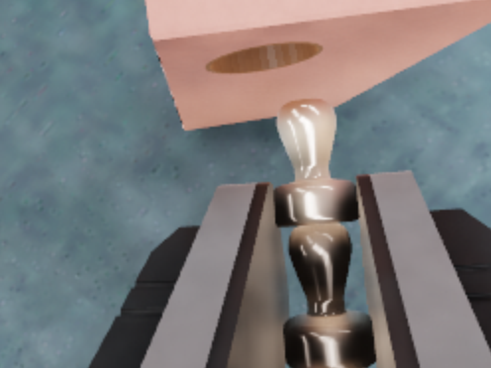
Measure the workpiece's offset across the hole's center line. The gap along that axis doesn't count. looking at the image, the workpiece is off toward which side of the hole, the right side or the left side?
the right side
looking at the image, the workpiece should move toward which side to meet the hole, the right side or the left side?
the left side
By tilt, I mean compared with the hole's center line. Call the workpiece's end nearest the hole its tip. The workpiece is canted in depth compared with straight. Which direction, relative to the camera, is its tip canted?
Away from the camera
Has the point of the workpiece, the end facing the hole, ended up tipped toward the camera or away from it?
Away from it
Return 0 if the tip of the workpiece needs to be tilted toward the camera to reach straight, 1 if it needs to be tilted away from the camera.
0
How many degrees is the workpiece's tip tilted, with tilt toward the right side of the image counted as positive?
4°
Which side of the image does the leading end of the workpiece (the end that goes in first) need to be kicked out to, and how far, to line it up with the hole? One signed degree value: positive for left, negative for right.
4°
